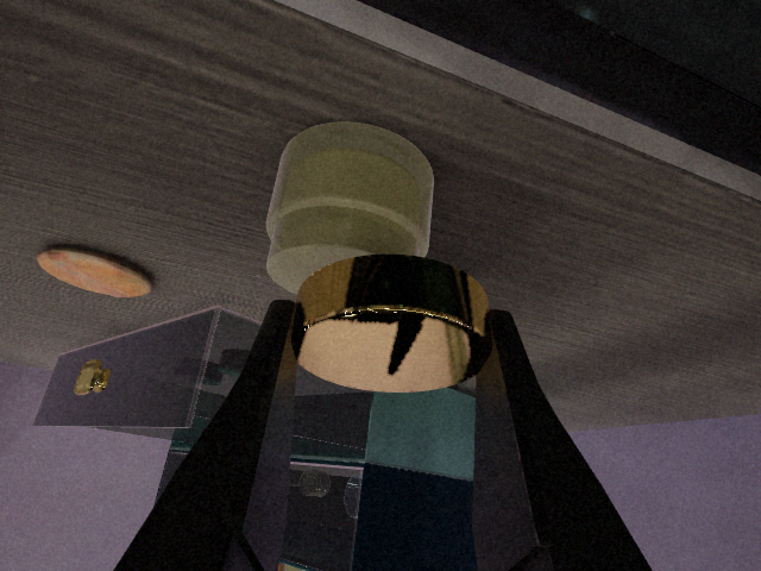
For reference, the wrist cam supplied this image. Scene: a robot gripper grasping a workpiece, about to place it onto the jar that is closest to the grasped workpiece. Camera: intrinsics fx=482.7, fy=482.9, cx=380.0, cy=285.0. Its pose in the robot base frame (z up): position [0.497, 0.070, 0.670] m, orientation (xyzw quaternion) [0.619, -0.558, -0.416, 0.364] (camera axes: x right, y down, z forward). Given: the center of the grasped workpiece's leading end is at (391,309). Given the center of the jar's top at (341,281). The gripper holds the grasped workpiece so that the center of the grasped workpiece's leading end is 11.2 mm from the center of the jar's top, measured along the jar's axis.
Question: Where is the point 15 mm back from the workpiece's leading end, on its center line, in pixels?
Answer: (390,356)
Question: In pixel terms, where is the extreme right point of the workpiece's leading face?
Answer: (484,316)
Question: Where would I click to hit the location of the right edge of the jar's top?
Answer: (415,291)
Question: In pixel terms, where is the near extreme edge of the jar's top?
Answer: (341,247)
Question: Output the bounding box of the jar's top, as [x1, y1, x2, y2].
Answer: [266, 246, 415, 308]
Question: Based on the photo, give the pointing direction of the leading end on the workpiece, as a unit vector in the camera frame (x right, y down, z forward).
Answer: [0.04, -0.85, 0.53]
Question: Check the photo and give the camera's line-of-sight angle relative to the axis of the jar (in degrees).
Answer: 67.3°
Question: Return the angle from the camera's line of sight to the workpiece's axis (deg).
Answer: 60.7°
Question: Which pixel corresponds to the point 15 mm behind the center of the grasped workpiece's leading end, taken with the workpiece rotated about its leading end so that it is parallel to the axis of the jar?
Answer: (386,359)
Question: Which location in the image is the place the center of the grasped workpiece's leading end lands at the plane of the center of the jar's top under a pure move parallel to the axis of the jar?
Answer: (395,274)
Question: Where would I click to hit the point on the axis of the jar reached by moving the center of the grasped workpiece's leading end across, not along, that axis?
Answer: (336,314)
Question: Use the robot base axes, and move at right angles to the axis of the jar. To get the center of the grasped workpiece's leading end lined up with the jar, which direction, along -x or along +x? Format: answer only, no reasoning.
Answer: -x
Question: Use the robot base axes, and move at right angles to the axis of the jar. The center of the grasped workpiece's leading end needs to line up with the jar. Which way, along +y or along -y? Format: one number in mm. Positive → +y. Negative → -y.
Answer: 17.0
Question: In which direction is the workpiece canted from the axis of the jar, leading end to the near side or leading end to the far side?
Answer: far side
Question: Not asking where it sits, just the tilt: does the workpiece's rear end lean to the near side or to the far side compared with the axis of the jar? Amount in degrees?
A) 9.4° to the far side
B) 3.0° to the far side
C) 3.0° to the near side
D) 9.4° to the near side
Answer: D
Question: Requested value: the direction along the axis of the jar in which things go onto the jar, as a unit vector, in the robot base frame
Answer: [0.00, 0.00, -1.00]
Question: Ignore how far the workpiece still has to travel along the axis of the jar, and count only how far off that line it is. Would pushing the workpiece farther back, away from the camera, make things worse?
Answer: No
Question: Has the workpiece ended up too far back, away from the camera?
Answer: No
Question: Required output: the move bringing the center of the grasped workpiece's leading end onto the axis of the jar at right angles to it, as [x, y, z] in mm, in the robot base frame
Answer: [-10.2, 17.0, 0.0]
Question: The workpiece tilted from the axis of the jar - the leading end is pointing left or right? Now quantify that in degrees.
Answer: left, 3.2°
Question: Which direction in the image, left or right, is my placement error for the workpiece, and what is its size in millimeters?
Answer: Right, 16.5 mm
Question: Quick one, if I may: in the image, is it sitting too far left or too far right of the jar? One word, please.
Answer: right
